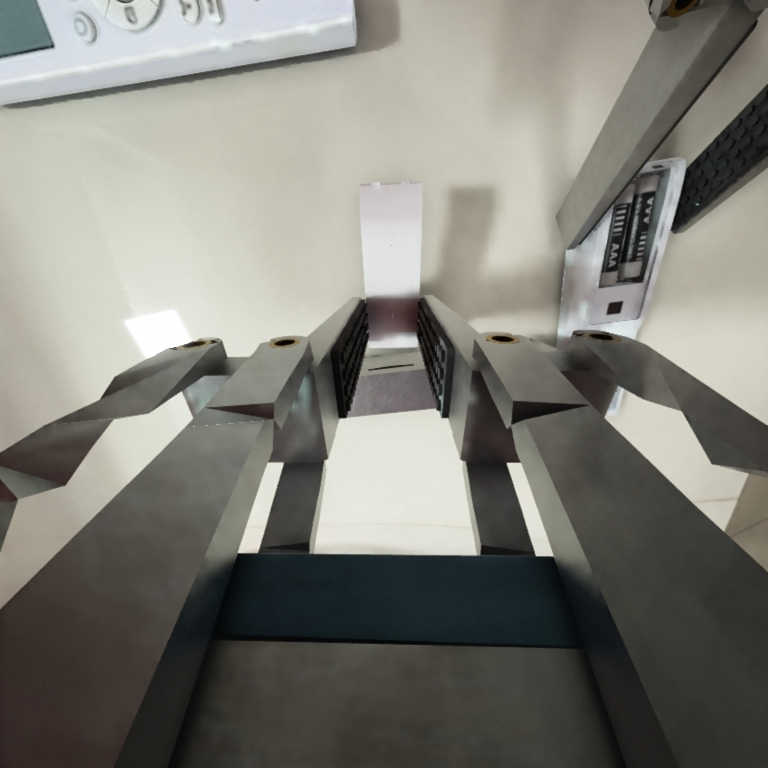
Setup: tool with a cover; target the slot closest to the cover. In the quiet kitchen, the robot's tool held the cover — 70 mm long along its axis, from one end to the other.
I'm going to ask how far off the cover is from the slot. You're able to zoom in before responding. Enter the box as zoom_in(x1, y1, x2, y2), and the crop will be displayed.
zoom_in(230, 140, 560, 470)
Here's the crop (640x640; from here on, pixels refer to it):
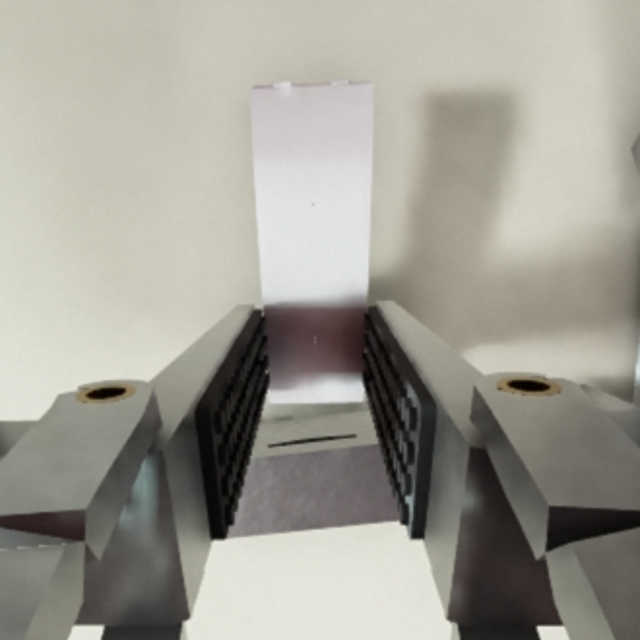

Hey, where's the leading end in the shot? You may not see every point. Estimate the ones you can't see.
x=316, y=401

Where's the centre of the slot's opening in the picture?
x=311, y=440

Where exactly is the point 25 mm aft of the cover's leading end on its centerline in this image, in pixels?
x=314, y=306

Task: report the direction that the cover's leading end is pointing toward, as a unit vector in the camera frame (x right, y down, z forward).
[0.03, 0.88, 0.48]

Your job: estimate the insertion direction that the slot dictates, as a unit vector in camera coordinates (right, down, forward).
[0.14, 0.92, 0.36]

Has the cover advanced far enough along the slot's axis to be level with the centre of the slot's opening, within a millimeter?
no

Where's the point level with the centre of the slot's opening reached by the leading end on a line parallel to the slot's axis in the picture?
x=321, y=445

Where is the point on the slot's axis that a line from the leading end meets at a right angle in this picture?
x=305, y=397

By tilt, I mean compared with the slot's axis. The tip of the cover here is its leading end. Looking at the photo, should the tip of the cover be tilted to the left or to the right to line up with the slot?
To the right.

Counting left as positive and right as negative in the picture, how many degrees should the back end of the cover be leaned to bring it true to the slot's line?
6°

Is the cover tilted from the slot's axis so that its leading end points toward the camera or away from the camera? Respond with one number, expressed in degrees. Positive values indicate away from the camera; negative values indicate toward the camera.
8

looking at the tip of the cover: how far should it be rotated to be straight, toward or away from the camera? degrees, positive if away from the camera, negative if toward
-8°

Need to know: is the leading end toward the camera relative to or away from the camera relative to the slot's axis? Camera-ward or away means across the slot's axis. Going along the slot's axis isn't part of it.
toward

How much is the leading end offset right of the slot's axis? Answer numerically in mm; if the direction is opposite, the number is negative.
2.8

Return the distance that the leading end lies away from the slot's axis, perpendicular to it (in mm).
7.0
